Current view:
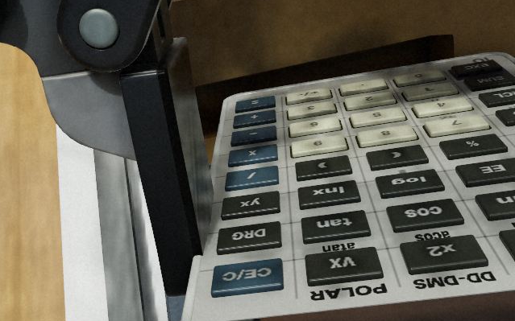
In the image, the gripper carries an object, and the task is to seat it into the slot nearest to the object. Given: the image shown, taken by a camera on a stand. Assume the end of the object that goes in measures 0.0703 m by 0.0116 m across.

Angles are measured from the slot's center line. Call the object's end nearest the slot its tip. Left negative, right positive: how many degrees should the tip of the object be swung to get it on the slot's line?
-9°
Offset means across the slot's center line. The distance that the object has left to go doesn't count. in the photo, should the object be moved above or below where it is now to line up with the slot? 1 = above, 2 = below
2
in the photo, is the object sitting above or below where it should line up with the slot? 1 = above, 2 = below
1
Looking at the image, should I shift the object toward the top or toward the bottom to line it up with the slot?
Shift it toward the bottom of the image.
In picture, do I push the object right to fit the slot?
No
